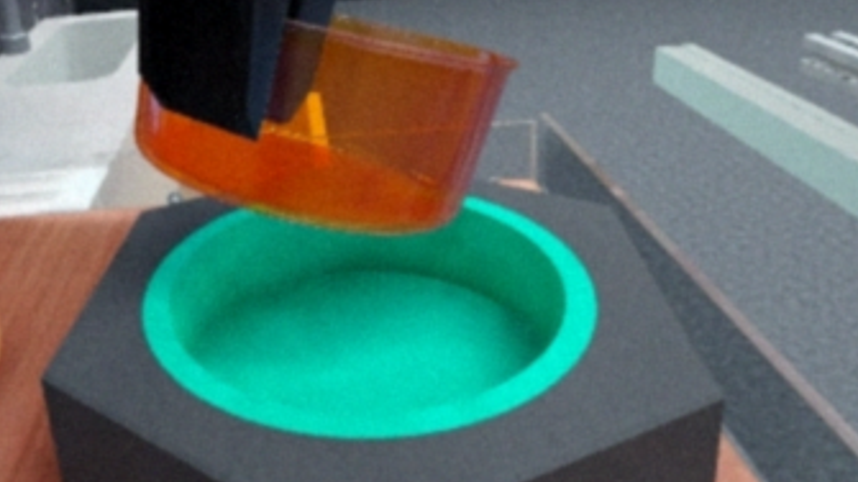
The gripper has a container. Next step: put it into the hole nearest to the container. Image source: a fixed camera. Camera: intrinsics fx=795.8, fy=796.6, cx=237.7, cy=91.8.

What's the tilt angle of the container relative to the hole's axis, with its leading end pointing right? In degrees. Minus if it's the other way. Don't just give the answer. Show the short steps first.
Leading end at (292, 177)
30 mm back along its center line: (320, 56)
If it were straight, that would be at (282, 57)
The difference has a component of 37.8 px right
At about 4.33 px/mm, that's 37.8 / 4.33 = 8.7 mm
Its upper end leans asin(8.7 / 30) = 17° that way, so its leading end points left
Final answer: -17

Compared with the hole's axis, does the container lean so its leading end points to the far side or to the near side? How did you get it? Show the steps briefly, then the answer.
If it were straight, the container would be seen about 66° from end-on
It's seen about 76° from end-on
Its upper end leans 76 - 66 = 10° to the far side, so its leading end points to the near side
Final answer: near side

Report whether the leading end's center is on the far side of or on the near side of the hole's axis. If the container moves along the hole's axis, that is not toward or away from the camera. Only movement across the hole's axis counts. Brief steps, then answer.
Leading end at (292, 177), hole at (359, 279)
Gap along the axis ≈ 13.8 mm
Pushed straight in, it lands at (297, 229)
Its miss has a component of 53.2 px to the far side
Scale that way ≈ 2.2 px/mm
Offset = 53.2 / 2.2 = 24.2 mm
Final answer: far side
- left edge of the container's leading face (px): (140, 142)
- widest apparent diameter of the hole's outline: 398 px
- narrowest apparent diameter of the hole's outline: 220 px
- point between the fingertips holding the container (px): (221, 116)
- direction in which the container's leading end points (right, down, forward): [-0.21, 0.97, 0.16]
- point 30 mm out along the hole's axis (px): (352, 150)
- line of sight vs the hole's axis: 58 deg
